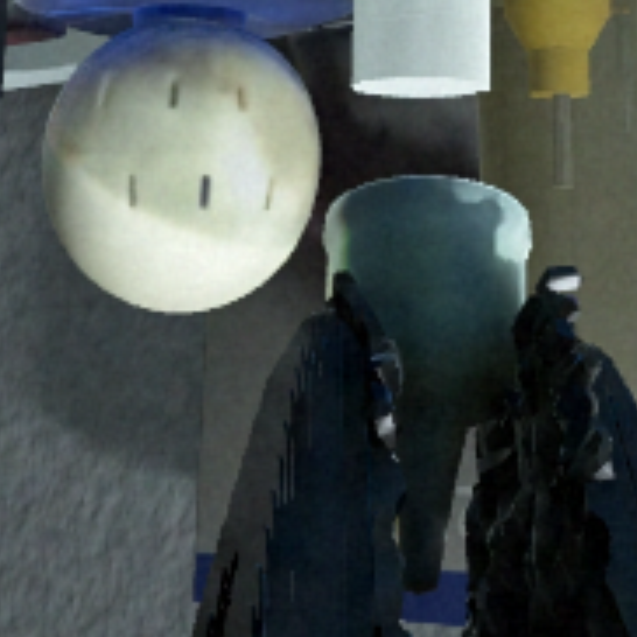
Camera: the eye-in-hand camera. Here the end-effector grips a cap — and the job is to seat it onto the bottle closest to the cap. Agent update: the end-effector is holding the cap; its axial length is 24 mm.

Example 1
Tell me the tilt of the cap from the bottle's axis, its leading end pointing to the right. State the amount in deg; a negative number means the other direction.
1
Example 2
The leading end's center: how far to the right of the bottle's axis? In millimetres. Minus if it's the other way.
0.5
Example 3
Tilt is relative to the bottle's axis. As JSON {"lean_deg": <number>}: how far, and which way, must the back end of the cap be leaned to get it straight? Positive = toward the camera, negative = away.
{"lean_deg": -22}
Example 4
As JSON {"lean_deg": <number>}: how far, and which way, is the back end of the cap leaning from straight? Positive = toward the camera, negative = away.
{"lean_deg": 22}
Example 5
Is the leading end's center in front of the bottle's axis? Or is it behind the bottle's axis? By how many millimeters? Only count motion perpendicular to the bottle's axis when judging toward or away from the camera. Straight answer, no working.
In front, 7.1 mm
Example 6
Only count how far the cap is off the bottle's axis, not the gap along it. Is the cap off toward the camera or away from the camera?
toward the camera
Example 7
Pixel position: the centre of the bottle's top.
(421, 87)
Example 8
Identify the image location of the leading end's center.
(427, 223)
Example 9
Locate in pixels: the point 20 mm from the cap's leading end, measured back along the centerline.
(422, 521)
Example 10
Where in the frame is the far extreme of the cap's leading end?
(426, 268)
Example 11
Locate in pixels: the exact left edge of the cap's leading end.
(323, 222)
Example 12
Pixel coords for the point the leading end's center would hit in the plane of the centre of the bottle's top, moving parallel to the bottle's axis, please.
(427, 74)
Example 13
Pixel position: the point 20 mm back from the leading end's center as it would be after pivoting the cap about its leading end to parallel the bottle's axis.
(427, 534)
